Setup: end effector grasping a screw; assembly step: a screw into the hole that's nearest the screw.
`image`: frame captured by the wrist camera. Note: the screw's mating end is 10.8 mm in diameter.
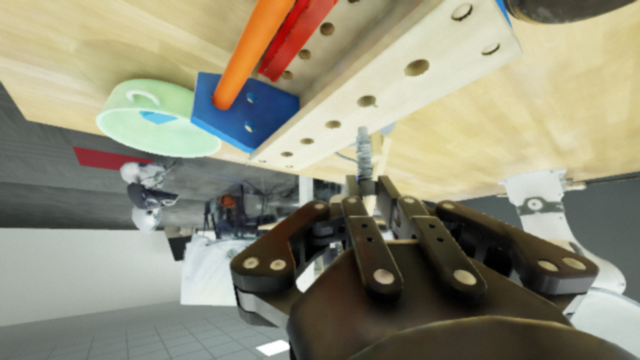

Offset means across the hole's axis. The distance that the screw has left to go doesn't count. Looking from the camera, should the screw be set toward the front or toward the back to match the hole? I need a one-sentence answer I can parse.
It should be set toward the front.

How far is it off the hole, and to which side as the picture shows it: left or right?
4.8 mm to the left

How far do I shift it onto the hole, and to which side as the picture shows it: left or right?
4.8 mm to the right

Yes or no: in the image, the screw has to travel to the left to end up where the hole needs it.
No

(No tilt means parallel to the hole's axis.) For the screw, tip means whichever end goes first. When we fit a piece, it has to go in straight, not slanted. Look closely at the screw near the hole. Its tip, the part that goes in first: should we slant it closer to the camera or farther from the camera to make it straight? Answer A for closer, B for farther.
B

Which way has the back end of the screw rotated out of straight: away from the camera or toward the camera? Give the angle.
Away from the camera, 9°

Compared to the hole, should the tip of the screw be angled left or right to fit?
Left.
